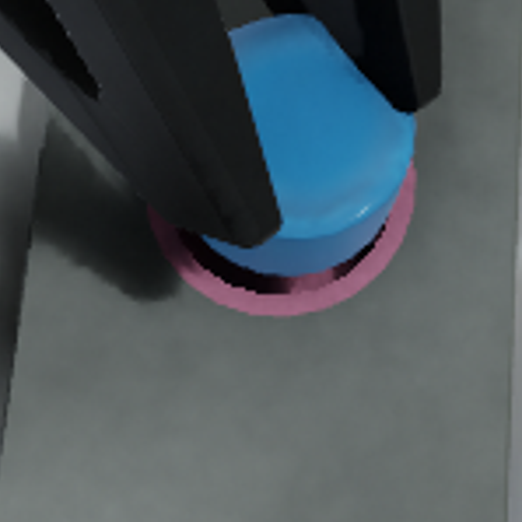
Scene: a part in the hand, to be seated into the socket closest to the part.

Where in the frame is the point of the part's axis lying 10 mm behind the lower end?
(294, 129)
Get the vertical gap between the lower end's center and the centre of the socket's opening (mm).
2.8 mm
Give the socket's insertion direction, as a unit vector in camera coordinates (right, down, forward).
[-0.08, 0.33, 0.94]
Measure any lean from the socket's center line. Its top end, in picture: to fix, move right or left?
left
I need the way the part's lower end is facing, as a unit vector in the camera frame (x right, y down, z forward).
[-0.17, 0.40, 0.90]
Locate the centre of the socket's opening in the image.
(281, 183)
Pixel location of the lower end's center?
(287, 172)
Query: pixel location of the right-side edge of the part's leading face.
(396, 164)
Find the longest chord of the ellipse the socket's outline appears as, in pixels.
229 px
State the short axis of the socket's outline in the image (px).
217 px
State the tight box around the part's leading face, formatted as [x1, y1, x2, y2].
[175, 72, 396, 278]
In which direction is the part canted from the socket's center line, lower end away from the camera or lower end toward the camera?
toward
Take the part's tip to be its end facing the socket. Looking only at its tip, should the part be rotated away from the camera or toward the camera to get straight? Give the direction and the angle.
Away from the camera, 4°
